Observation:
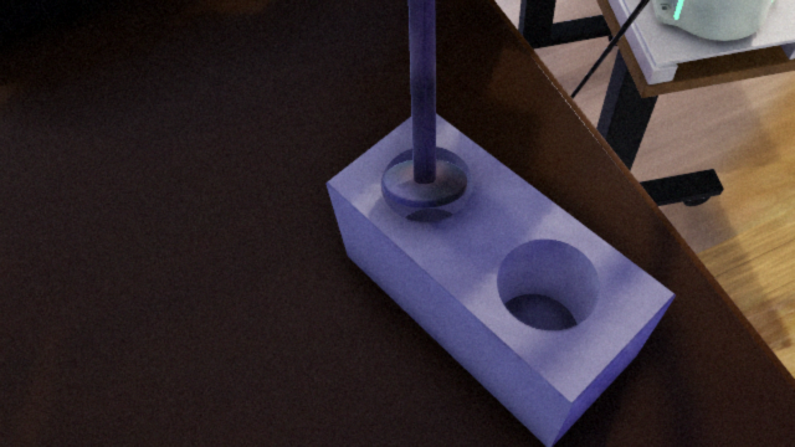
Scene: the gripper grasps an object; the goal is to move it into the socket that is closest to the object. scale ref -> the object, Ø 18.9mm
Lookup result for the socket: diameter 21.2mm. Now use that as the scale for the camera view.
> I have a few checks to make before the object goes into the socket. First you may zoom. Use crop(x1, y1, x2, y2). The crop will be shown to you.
crop(220, 0, 660, 440)
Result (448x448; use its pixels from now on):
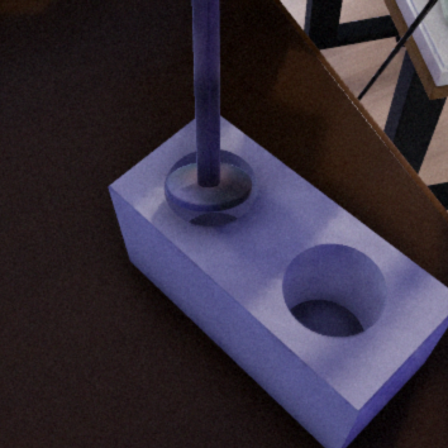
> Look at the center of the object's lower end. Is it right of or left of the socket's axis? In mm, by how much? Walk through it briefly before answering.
Leading end at (208, 189), socket at (210, 186)
Gap along the axis ≈ 4.4 mm
Pushed straight in, it lands at (209, 200)
Its miss has a component of 1.8 px left
Scale that way ≈ 4.43 px/mm
Offset = 1.8 / 4.43 = 0.4 mm
So: left, 0.4 mm
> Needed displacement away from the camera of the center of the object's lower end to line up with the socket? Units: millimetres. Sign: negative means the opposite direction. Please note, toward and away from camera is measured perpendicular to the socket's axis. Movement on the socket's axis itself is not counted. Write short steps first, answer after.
Leading end at (208, 189), socket at (210, 186)
Gap along the axis ≈ 4.4 mm
Pushed straight in, it lands at (209, 200)
Its miss has a component of 14.2 px toward the camera
Scale that way ≈ 3.69 px/mm
Offset = 14.2 / 3.69 = 3.8 mm
So: 3.8
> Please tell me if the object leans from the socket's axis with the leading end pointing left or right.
left
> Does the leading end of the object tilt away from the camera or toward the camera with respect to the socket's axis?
toward
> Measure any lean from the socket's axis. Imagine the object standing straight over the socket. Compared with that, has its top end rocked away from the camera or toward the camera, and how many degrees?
Away from the camera, 25 degrees.
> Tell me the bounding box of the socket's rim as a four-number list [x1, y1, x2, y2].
[164, 148, 257, 226]
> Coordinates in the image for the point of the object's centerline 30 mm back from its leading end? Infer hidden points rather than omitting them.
(206, 57)
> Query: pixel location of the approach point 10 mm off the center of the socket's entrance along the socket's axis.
(208, 160)
